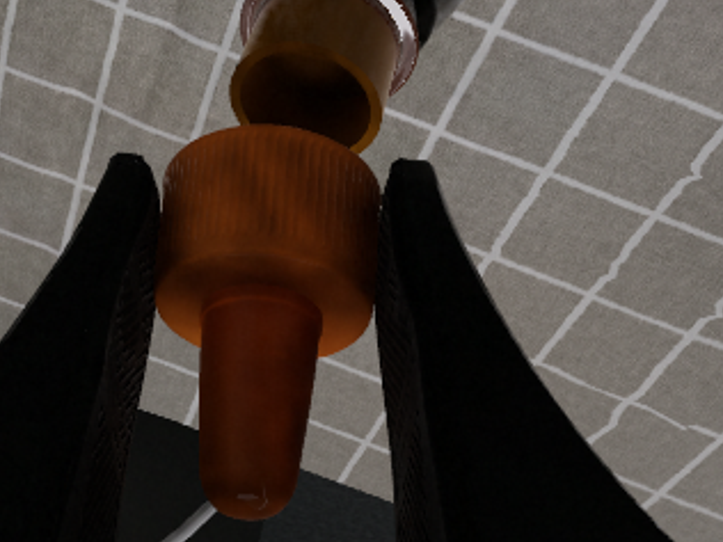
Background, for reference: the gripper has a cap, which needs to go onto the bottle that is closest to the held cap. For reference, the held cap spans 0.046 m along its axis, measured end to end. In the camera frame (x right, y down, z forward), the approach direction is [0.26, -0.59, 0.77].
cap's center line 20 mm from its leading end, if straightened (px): (234, 297)
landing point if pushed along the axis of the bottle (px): (302, 106)
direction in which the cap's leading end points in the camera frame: [0.08, -0.72, 0.69]
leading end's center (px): (271, 192)
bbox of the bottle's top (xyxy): [229, 42, 381, 163]
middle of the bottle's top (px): (304, 105)
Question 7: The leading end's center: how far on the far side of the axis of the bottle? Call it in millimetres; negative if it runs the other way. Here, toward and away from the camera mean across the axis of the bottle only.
0.3
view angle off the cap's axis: 54 deg
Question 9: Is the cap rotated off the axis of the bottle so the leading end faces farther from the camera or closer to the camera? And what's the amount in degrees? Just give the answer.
6 deg closer
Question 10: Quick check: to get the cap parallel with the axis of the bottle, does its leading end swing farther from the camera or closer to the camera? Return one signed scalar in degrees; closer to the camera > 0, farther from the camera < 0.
-6
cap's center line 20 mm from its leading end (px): (260, 314)
